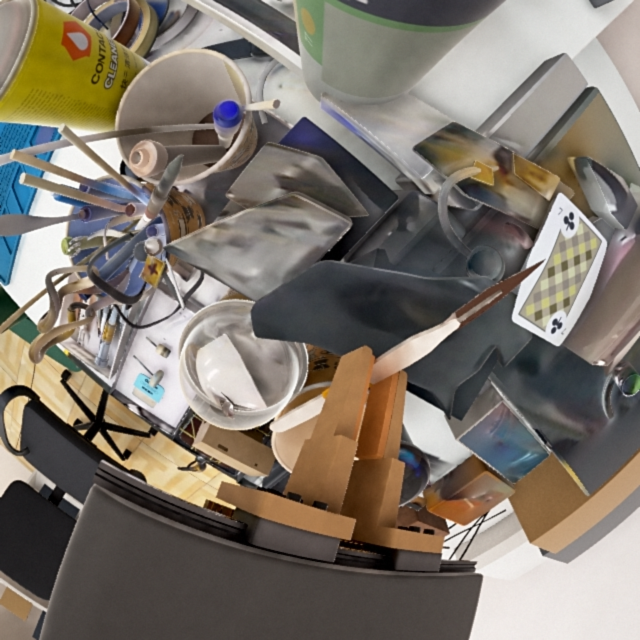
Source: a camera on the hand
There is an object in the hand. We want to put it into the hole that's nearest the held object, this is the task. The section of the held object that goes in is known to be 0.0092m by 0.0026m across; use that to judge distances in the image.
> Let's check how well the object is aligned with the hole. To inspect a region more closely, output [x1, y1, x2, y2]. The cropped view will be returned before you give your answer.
[180, 370, 330, 520]
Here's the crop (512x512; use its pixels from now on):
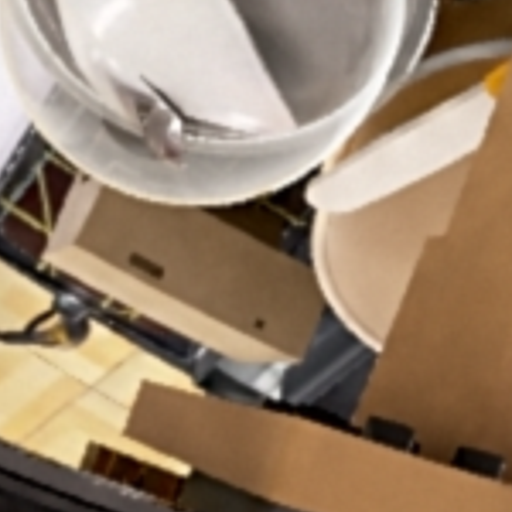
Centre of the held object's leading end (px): (317, 202)
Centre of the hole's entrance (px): (146, 266)
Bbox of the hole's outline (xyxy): [128, 252, 164, 279]
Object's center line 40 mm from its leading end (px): (460, 123)
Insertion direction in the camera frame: [-0.51, 0.42, 0.75]
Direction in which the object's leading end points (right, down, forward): [-0.59, 0.51, 0.62]
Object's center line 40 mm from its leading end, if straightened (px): (435, 160)
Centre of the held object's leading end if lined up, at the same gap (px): (325, 212)
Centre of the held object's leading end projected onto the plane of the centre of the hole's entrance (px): (141, 259)
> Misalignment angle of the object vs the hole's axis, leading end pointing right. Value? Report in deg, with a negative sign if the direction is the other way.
-6
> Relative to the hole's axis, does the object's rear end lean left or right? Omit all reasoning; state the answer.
Right
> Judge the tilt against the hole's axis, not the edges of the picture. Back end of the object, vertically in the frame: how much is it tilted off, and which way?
8°, up
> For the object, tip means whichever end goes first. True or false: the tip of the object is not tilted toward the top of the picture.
True
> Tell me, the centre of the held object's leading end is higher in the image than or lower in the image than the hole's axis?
Higher
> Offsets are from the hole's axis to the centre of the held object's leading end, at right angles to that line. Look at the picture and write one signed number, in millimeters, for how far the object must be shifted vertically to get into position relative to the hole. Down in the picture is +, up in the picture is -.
+1.5 mm
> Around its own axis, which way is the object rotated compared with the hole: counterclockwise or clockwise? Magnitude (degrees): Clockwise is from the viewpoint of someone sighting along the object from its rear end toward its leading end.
Counterclockwise, 3°
